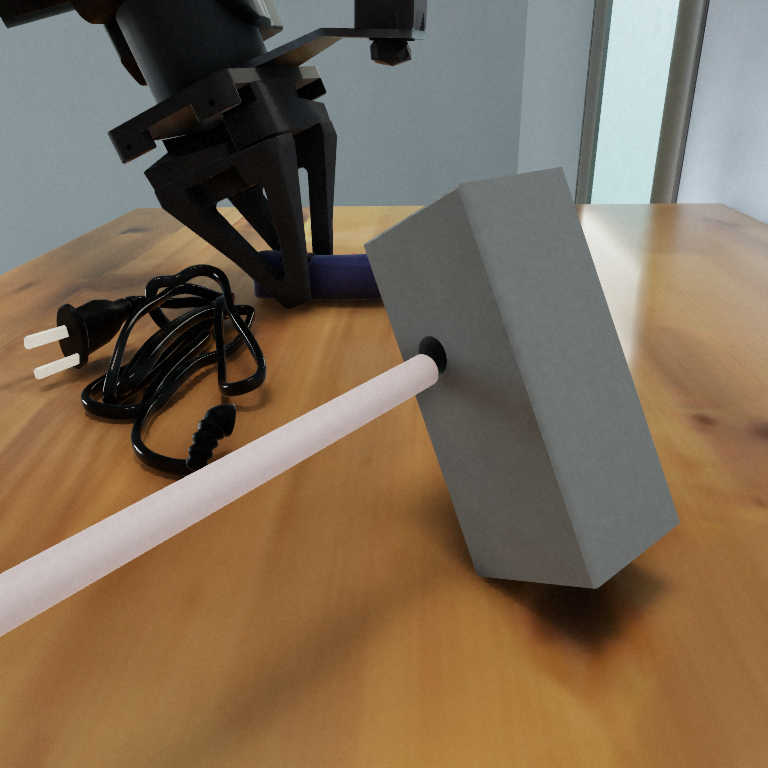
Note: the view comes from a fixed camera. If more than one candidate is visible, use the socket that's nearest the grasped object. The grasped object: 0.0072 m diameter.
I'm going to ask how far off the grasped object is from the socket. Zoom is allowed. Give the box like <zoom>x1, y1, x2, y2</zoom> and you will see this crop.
<zoom>300, 240, 470, 410</zoom>
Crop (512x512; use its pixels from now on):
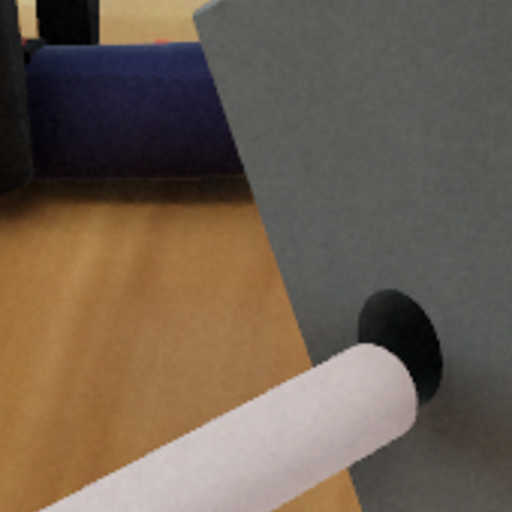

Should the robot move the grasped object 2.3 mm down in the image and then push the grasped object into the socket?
No. That move goes the wrong way. Tilt the grasped object's tail end 6° up in the image and 6° away from the camera, pivoting on its leading end. Move the grasped object 2.3 mm up in the image. Then push it straight in.
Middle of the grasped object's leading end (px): [381, 388]
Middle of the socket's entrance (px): [398, 348]
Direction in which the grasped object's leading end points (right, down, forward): [0.67, -0.36, 0.65]
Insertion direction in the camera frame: [0.77, -0.29, 0.58]
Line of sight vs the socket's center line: 50°
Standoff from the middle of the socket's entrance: 2.3 mm
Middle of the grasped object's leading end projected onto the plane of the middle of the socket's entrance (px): [405, 380]
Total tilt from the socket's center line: 8°
